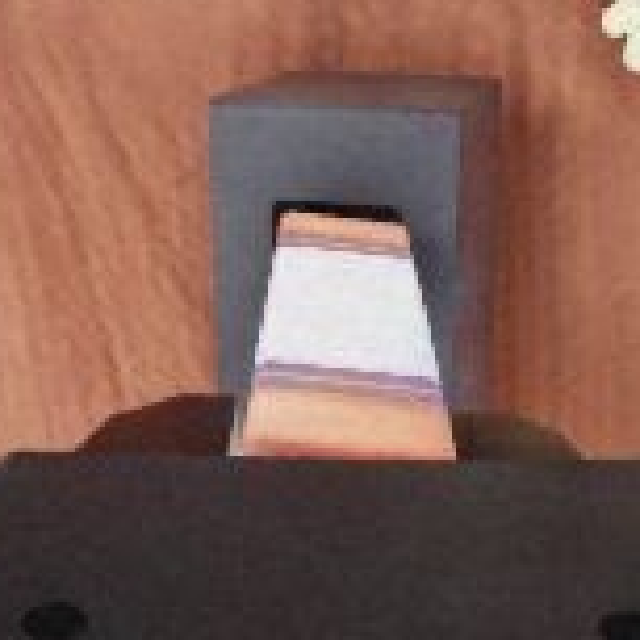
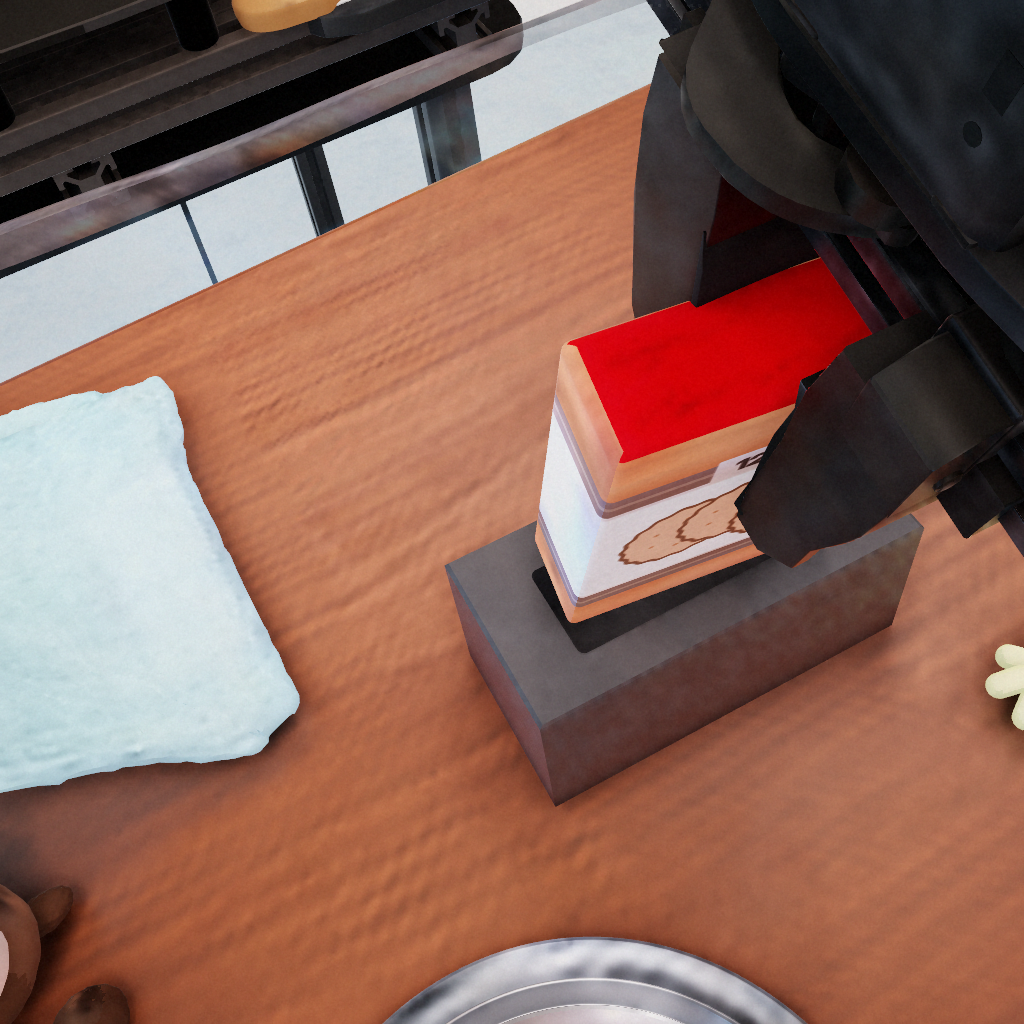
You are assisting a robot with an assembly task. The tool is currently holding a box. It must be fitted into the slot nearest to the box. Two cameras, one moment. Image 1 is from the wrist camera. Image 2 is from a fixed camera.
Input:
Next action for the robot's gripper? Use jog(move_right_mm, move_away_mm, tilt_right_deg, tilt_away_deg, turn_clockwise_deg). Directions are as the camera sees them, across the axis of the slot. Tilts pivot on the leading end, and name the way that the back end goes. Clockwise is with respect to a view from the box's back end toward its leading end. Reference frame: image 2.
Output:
jog(0.0, -0.5, -9, 14, -7)
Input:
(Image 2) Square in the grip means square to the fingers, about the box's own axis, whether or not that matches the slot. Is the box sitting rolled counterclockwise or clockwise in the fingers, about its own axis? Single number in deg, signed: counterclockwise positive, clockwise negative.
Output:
-6
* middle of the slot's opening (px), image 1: [336, 371]
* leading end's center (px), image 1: [324, 379]
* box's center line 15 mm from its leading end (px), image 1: [323, 424]
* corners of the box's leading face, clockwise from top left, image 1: [282, 208], [407, 222], [361, 530], [250, 518]
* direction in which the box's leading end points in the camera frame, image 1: [0.05, -0.33, 0.94]
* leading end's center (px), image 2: [679, 534]
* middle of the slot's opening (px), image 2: [679, 550]
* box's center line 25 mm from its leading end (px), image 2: [706, 482]
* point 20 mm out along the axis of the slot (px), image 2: [680, 483]
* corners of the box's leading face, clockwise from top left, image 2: [532, 537], [784, 447], [826, 532], [569, 627]
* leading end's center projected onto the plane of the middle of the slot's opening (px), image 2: [679, 547]
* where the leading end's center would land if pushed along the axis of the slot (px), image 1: [333, 368]
